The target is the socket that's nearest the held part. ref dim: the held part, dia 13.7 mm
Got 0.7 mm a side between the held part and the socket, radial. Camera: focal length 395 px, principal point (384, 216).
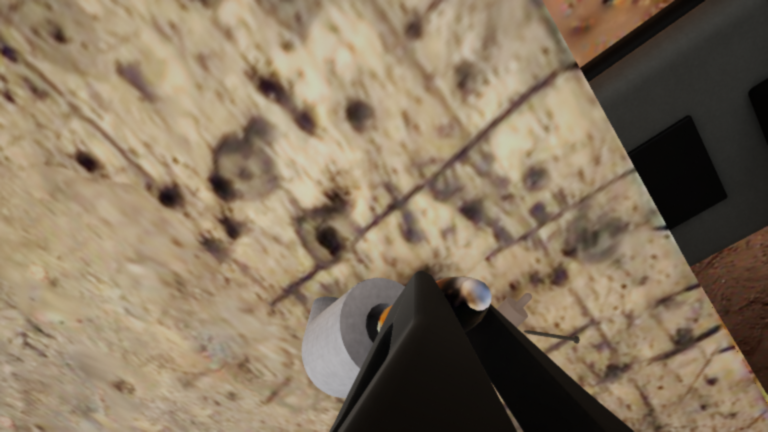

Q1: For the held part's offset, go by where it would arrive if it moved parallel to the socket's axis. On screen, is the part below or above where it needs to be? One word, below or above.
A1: below
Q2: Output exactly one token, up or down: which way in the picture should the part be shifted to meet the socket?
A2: up
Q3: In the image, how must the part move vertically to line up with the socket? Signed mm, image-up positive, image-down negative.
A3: +2 mm
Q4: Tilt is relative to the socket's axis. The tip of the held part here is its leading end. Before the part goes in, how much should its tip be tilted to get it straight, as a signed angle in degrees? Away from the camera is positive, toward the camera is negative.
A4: -13°
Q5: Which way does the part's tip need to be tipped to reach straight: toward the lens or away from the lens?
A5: Toward the lens, by 13°.
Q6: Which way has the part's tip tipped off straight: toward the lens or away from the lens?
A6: Away from the lens, by 13°.
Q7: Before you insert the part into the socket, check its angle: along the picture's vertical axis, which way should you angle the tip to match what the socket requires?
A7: Down
